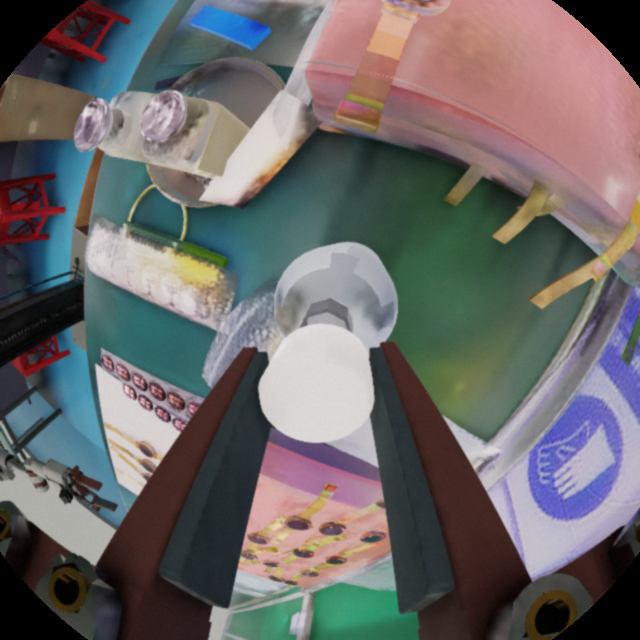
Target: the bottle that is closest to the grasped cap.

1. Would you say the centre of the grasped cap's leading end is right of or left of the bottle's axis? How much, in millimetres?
1.1 mm right
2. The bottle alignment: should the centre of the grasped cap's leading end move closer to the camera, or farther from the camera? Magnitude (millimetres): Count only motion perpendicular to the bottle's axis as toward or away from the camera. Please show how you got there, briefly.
Leading end at [321, 367], bottle at [325, 335]
Gap along the axis ≈ 35.2 mm
Pushed straight on, it lands at [330, 323]
Its miss has a component of 12.5 px closer to the camera
Scale that way ≈ 2.23 px/mm
Offset = 12.5 / 2.23 = 5.6 mm
Final answer: 5.6 mm farther
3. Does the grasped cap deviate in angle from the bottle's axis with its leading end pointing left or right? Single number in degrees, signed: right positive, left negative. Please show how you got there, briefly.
Leading end at [321, 367]
10 mm back along its center line: [320, 388]
If it were straight, that would be at [318, 387]
The difference has a component of 2.7 px right
At about 3.86 px/mm, that's 2.7 / 3.86 = 0.7 mm
Its back end leans asin(0.7 / 10) = 4° that way, so its leading end points left
Final answer: -4
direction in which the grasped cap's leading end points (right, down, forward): [0.04, -0.37, 0.93]
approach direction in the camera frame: [0.11, -0.35, 0.93]
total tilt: 4°
